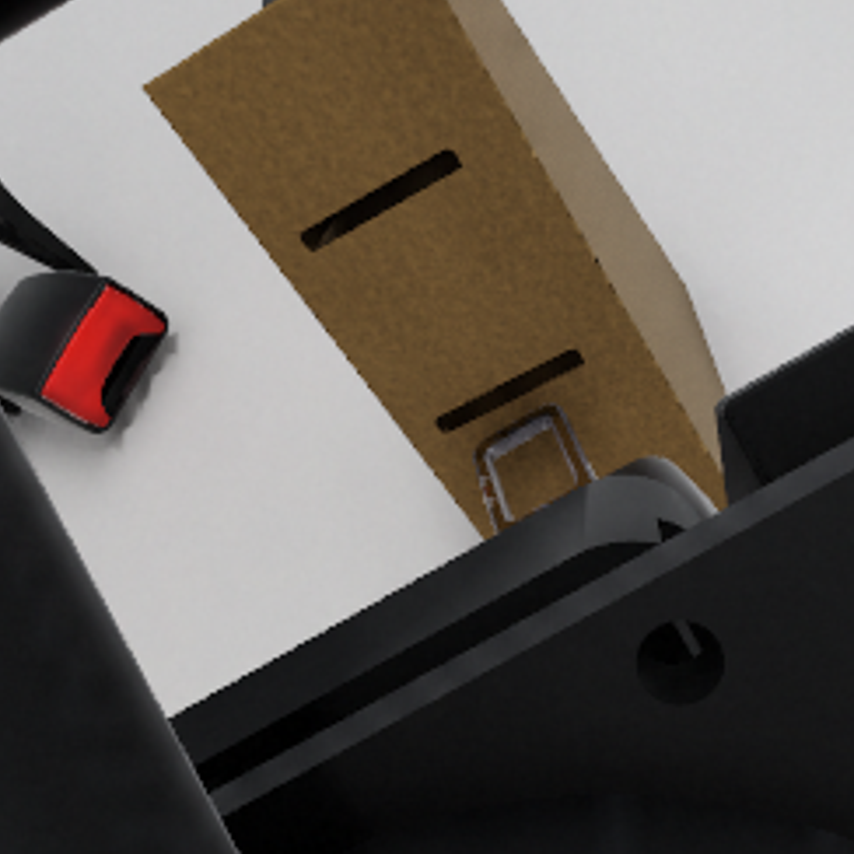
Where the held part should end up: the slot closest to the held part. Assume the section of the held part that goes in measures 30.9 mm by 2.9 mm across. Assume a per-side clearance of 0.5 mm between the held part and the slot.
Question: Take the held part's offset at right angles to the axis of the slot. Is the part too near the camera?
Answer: No
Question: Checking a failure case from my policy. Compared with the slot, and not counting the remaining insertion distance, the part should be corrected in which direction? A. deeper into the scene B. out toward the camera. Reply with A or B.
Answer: B
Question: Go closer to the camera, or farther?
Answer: Closer.
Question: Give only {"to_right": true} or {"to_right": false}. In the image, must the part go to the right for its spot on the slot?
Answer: {"to_right": false}
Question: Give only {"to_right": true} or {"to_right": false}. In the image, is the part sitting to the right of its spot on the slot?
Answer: {"to_right": true}
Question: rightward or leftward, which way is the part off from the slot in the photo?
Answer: rightward
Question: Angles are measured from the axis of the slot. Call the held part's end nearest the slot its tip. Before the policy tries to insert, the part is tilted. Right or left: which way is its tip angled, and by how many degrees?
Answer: Left, 15 degrees
